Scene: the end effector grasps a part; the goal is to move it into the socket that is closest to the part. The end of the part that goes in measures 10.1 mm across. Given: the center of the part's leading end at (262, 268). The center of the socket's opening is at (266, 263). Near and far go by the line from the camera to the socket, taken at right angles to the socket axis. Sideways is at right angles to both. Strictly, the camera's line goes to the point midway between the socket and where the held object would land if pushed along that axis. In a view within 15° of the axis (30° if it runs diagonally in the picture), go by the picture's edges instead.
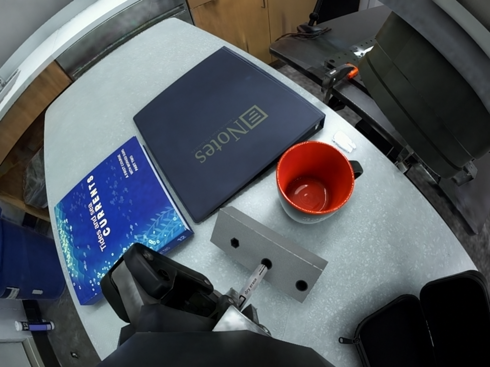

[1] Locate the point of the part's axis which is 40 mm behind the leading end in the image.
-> (245, 293)

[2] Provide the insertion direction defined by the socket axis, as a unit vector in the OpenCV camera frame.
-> [0.55, -0.05, 0.84]

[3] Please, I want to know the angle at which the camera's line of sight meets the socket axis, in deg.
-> 36 degrees

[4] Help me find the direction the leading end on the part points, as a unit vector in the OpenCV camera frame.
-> [0.43, -0.25, 0.87]

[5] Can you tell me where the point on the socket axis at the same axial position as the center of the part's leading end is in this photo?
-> (259, 269)

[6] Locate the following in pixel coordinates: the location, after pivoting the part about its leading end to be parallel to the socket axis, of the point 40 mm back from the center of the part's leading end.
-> (239, 284)

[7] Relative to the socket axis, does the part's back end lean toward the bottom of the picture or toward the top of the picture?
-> Down

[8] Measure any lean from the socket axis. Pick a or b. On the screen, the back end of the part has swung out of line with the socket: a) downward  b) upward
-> a

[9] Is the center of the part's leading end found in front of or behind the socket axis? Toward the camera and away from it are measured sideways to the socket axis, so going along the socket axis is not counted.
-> In front

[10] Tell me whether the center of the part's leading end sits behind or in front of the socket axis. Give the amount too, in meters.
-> In front, 0.0041 m
